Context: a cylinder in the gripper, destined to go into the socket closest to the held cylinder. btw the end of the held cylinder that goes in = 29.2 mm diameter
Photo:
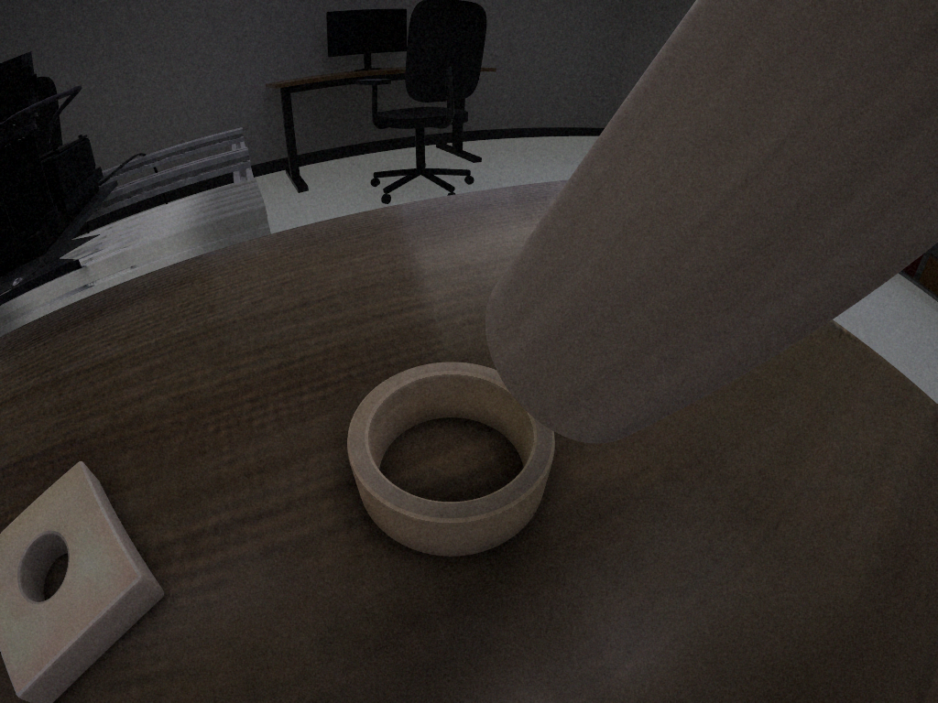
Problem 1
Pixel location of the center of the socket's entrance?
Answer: (450, 427)
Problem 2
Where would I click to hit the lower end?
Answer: (578, 345)
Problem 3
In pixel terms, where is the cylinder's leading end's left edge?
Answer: (485, 312)
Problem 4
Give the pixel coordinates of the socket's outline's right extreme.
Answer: (535, 437)
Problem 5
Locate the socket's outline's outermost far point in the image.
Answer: (463, 371)
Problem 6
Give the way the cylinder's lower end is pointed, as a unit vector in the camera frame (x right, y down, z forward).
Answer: [-0.35, 0.45, 0.82]
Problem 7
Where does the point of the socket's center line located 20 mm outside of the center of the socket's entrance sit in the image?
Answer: (449, 347)
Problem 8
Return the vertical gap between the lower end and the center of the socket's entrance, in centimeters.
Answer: 2.7 cm
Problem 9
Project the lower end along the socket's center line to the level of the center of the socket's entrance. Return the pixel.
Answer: (550, 458)
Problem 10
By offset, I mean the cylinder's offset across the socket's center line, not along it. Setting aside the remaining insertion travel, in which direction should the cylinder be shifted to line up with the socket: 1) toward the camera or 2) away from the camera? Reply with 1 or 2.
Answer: 2
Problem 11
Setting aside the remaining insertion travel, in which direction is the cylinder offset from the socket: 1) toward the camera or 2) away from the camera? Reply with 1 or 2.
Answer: 1
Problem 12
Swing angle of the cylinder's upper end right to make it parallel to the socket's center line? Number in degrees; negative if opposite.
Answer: -22
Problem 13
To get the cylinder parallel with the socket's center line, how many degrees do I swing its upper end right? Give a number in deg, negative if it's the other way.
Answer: -22
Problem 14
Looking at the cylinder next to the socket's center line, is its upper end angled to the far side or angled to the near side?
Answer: Near side
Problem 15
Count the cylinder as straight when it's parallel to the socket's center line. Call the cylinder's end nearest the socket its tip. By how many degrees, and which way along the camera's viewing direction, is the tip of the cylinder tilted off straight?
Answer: 19° away from the camera
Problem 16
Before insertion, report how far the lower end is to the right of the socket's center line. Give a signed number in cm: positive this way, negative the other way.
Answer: 1.9
